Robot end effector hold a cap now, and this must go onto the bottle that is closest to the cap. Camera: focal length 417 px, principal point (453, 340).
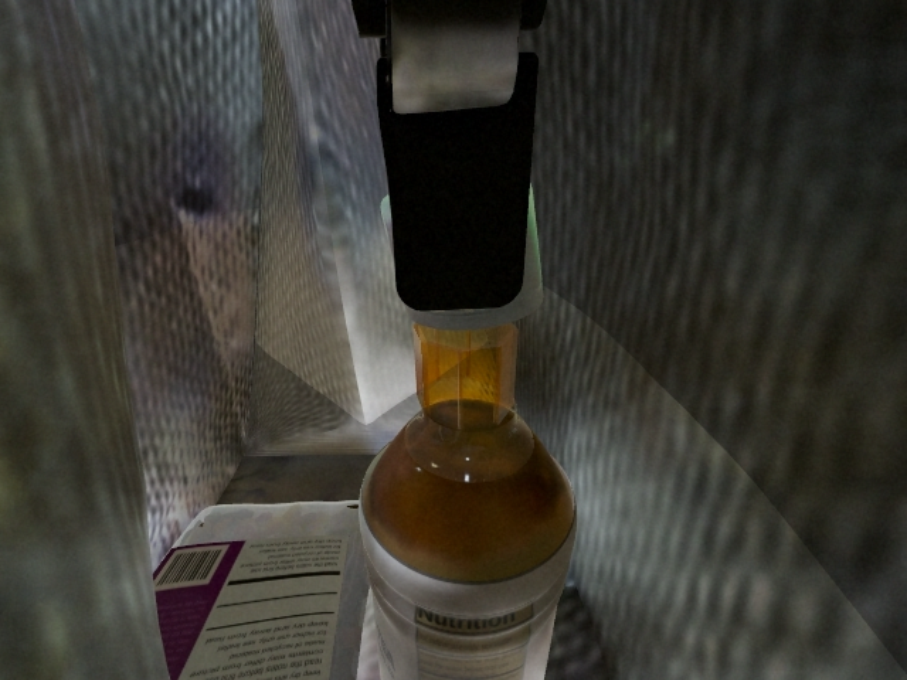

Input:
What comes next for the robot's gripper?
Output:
Swing the cap's top 7° right, pivoting on its lower end. Move the cap 2.0 mm left and 4.1 mm away from the camera. Then guide it straight on.
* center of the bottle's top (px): (464, 326)
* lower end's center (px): (473, 300)
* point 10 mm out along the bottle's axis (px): (464, 288)
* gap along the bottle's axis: 8.4 mm
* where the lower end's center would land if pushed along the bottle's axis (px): (473, 334)
